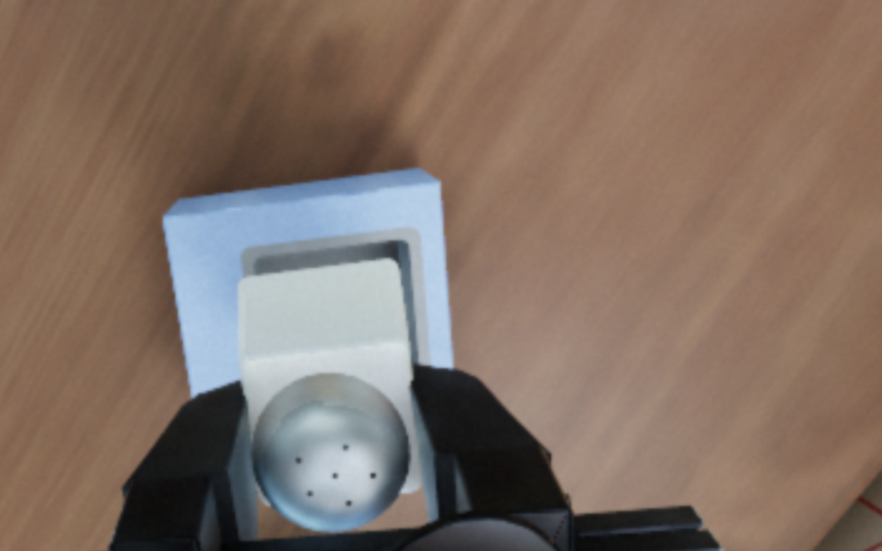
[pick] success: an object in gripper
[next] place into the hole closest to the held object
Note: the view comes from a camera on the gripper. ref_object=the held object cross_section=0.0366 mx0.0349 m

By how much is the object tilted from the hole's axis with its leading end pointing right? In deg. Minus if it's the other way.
1

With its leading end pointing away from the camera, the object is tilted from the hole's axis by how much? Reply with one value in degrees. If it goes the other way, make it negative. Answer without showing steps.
1

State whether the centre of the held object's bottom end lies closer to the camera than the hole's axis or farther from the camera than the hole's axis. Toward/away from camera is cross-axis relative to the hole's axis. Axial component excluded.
closer

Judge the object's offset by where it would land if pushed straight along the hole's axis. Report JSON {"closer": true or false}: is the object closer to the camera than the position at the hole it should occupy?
{"closer": true}

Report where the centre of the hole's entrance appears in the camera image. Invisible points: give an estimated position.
(337, 319)

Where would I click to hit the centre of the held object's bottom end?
(325, 339)

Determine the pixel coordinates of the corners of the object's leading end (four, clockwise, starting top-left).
(237, 276), (396, 256), (411, 399), (258, 417)

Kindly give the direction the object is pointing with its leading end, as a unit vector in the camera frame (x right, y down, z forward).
[0.06, -0.28, 0.96]

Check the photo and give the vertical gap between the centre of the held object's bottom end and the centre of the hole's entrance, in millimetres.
30 mm

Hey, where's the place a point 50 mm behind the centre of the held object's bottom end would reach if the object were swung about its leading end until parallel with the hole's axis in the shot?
(337, 420)

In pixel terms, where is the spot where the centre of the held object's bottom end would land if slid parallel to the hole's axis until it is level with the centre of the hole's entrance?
(320, 306)
